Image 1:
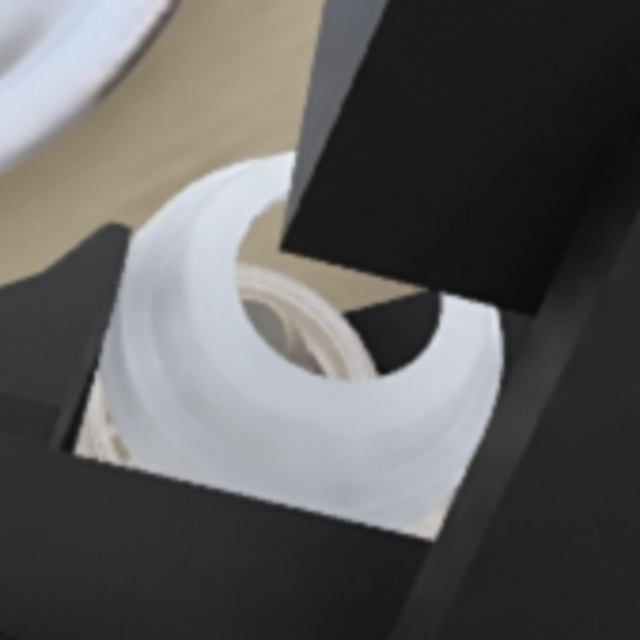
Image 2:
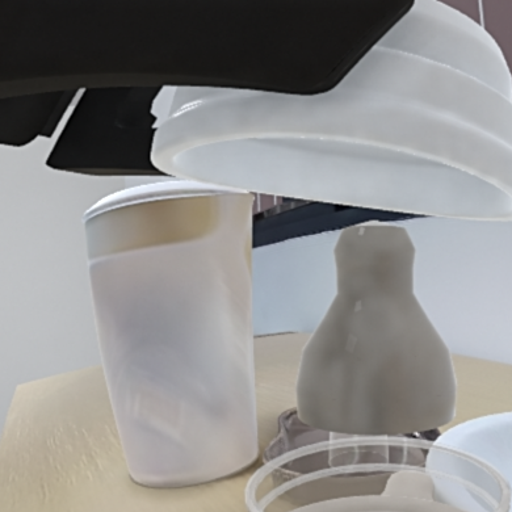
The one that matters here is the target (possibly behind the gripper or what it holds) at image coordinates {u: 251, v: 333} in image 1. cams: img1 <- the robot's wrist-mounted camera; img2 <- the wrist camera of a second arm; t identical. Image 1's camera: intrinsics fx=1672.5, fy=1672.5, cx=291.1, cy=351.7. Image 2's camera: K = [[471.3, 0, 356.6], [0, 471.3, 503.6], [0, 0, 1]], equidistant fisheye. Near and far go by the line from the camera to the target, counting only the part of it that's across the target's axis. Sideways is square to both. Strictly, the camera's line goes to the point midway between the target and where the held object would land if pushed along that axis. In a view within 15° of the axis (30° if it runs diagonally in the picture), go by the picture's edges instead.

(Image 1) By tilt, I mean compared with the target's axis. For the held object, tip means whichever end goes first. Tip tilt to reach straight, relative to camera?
10° away from the camera.
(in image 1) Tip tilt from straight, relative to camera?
10° toward the camera.
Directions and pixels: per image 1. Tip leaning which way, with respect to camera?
Toward the camera.
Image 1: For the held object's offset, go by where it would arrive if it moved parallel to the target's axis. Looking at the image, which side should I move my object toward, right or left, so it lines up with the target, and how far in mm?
Left, 7 mm
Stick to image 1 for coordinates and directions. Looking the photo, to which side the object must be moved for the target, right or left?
Left
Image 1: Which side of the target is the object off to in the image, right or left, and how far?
Right, 7 mm
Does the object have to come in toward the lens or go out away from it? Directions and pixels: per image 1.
out
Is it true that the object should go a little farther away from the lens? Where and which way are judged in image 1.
Yes
